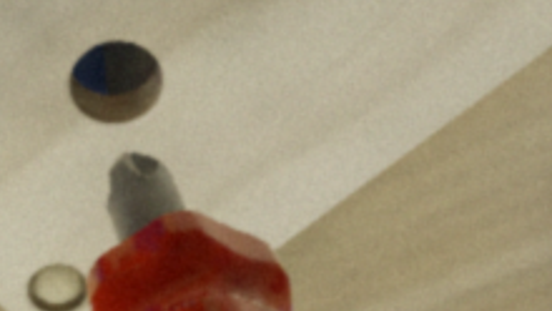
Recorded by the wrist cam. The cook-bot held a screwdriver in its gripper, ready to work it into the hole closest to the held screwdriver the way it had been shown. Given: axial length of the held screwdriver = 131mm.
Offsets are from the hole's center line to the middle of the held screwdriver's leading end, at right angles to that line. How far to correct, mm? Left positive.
0.7 mm

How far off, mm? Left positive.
-0.7 mm

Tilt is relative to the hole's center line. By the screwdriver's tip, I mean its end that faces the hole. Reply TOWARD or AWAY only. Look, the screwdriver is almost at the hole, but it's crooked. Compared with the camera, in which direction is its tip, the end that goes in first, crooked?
AWAY

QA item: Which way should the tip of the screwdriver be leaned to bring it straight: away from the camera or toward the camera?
The tip should be leaned 11.8° toward the camera.

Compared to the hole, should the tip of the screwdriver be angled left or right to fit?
Right.

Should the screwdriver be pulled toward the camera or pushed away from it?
pulled

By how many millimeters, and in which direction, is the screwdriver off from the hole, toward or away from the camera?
1.9 mm away from the camera

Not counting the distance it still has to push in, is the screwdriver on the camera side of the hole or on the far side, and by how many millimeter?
On the far side, 1.9 mm.
